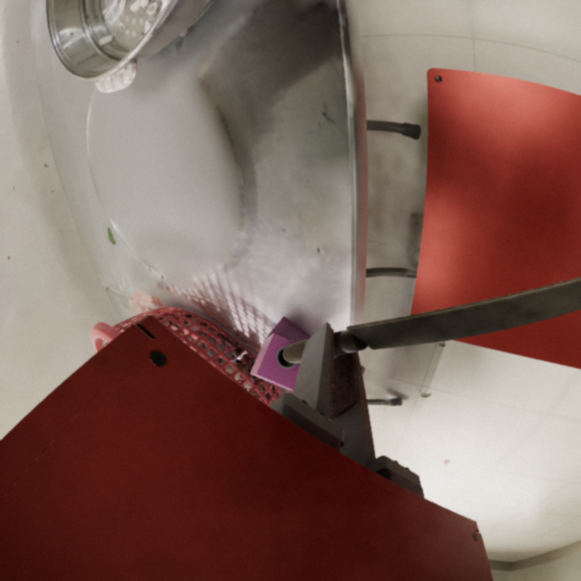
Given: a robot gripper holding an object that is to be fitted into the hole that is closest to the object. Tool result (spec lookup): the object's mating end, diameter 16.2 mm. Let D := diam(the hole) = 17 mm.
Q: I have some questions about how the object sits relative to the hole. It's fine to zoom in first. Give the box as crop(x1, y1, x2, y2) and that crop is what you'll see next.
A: crop(240, 310, 340, 410)
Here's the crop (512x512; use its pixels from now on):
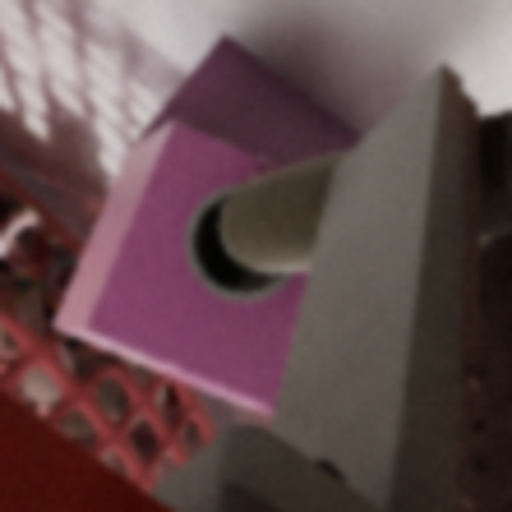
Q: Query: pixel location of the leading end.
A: (259, 226)
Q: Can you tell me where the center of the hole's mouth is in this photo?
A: (243, 242)
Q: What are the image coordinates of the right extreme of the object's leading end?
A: (300, 227)
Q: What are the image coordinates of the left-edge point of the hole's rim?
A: (194, 242)
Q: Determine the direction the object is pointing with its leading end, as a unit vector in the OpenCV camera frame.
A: [-0.40, 0.28, 0.87]
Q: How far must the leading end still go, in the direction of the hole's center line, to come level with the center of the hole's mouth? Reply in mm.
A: Hard to tell when looking along the axis: about 0 to 15 mm. A side view would help.
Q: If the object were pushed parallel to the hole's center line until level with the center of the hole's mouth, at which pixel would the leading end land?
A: (245, 229)
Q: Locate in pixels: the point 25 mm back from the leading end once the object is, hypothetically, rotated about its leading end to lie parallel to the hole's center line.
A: (298, 217)
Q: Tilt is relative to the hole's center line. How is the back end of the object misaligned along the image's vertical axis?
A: Tilted up
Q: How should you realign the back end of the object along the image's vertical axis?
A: Tilt it down
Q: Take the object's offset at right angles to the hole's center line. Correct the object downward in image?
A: Yes
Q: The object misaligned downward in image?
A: No
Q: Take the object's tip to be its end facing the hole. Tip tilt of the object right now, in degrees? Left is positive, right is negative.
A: +10°
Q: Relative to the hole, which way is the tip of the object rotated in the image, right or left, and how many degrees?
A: Left, 10 degrees
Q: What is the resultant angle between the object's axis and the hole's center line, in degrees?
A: 10
